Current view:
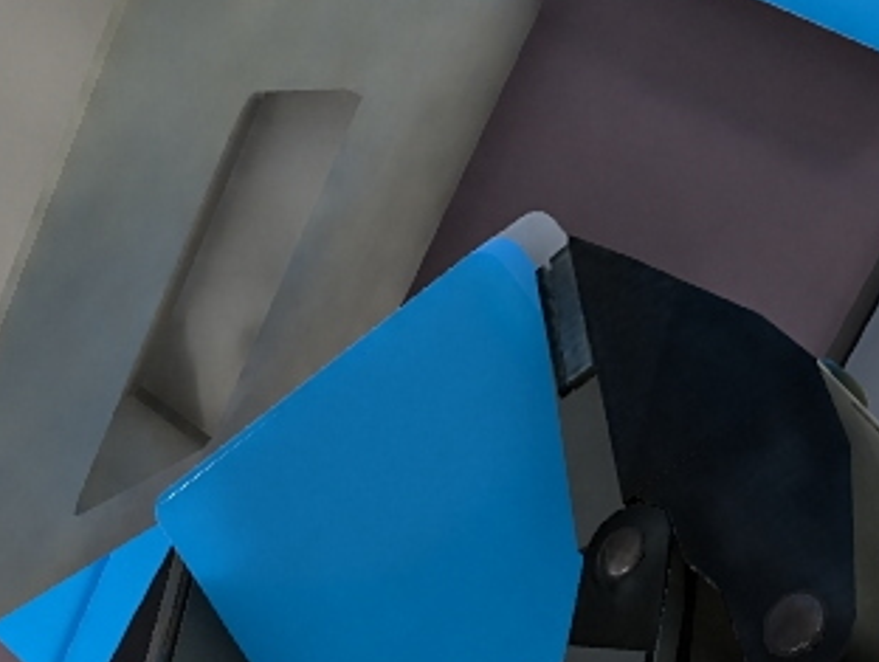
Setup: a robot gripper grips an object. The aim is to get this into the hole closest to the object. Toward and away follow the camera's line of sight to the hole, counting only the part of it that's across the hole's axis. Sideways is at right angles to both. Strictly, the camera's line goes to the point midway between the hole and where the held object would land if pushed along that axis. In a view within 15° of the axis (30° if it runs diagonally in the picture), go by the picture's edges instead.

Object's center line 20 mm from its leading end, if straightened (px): (497, 449)

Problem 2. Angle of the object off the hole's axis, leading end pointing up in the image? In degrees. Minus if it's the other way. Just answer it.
21

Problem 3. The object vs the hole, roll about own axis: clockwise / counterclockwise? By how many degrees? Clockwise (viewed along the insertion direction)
0 degrees
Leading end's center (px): (348, 350)
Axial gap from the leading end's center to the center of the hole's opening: 15.2 mm

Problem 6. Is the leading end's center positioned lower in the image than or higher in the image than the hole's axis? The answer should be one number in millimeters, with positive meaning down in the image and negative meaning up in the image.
-2.2

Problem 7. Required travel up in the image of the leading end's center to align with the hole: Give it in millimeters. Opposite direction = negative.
-2.2

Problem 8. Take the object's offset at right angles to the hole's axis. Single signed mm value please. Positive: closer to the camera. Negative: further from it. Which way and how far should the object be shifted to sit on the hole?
3.9

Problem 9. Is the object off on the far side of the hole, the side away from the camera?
Yes
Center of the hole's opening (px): (225, 292)

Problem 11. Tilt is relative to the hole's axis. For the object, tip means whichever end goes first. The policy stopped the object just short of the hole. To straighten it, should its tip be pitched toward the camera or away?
Its tip should be pitched away from the camera.

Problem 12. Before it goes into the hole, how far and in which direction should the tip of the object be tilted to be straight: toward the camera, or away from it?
15° away from the camera
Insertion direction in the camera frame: [-0.80, -0.44, 0.40]
